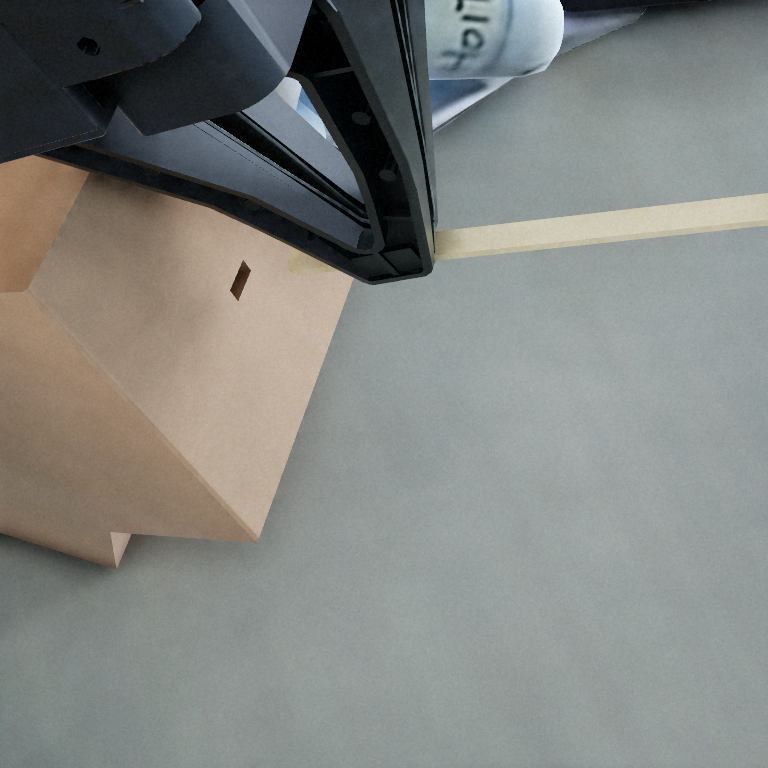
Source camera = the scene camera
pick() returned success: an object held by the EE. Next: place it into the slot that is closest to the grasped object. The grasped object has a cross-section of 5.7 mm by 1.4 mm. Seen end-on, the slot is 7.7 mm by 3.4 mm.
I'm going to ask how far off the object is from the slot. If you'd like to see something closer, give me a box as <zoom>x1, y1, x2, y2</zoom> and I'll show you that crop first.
<zoom>210, 210, 350, 350</zoom>
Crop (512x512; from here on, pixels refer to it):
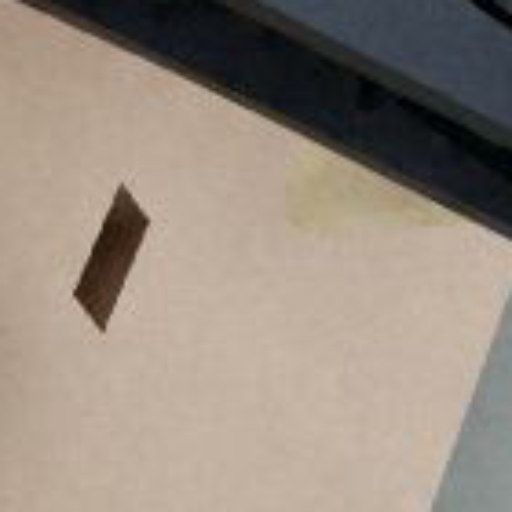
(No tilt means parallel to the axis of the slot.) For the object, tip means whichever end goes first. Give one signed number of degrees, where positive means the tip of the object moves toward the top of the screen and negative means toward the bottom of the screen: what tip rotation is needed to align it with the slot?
3.1
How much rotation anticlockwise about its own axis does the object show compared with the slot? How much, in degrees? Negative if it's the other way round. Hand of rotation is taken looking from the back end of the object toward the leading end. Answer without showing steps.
0.5
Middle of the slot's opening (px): [112, 257]
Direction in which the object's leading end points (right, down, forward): [-0.91, 0.06, 0.41]
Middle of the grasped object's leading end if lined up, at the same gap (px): [290, 249]
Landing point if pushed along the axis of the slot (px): [110, 200]
